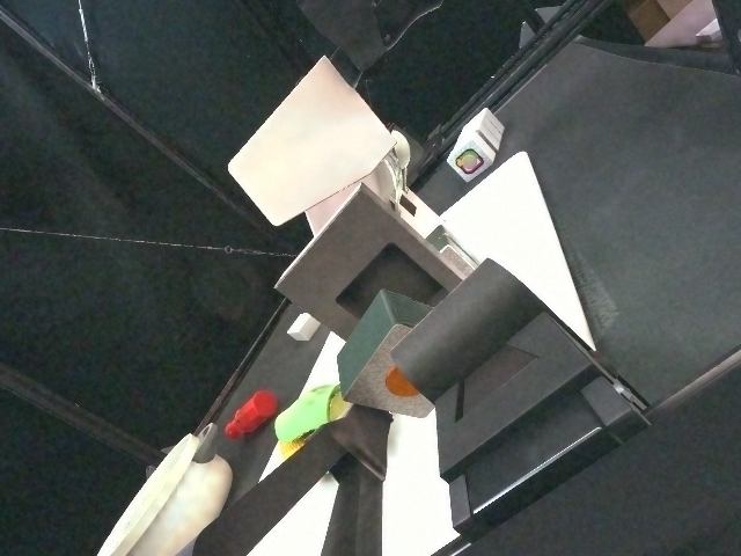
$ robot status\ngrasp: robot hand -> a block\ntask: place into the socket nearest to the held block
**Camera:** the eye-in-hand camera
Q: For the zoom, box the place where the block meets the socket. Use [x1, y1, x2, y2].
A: [270, 180, 490, 400]
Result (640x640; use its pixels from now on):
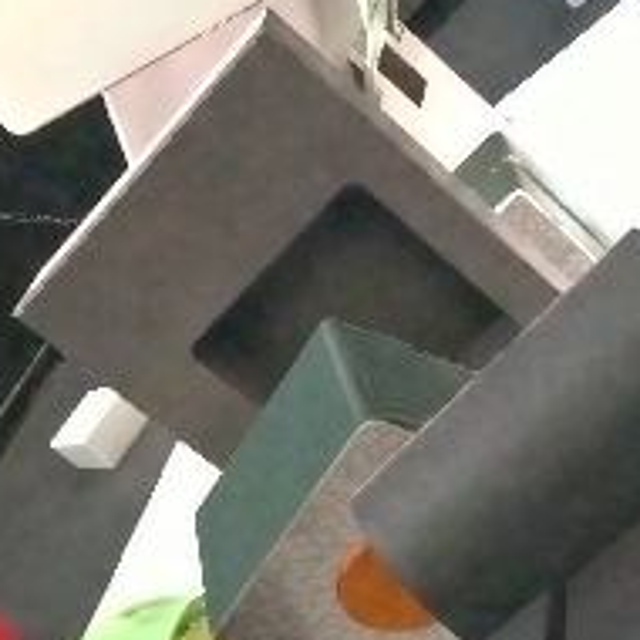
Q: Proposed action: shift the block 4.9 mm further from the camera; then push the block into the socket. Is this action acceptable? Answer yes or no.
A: No. That move goes the wrong way. Tilt the block's back end 11 deg to the left and 11 deg nearer to the camera, pivoting on its leading end. Twist it 12 deg clockwise, as seen from its back end. Shift the block 4.9 mm nearer to the camera. Then slide it straight in.
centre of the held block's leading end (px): (368,455)
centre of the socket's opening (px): (358,343)
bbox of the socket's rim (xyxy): [185, 176, 532, 490]
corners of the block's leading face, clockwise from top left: (324,306), (548,395), (404,576), (187,515)
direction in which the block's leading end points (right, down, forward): [-0.19, -0.52, 0.83]
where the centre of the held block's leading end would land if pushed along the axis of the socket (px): (360,371)
